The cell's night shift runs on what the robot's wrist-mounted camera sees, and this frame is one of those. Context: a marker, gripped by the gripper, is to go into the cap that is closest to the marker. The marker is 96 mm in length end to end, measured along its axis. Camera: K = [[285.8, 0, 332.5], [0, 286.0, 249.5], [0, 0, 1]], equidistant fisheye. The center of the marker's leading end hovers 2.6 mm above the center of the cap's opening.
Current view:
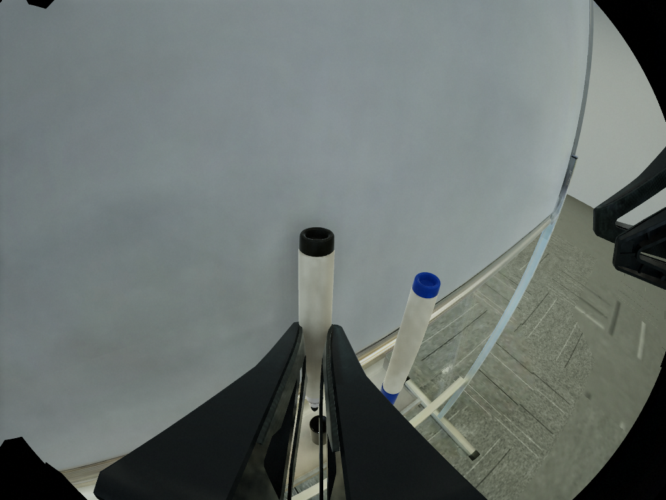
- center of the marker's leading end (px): [314, 410]
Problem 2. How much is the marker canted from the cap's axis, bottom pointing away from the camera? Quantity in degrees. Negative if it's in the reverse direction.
-6
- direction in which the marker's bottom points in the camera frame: [-0.05, 0.88, 0.48]
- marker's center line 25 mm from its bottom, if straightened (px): [314, 388]
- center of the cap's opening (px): [320, 424]
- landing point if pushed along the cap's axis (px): [314, 412]
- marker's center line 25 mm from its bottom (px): [314, 383]
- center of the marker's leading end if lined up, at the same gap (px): [320, 422]
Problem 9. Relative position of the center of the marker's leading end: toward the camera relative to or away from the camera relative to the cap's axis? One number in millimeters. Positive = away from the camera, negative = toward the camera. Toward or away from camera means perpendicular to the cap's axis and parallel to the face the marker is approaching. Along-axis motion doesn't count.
6.7
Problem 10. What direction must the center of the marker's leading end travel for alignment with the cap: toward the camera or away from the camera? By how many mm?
6.7 mm toward
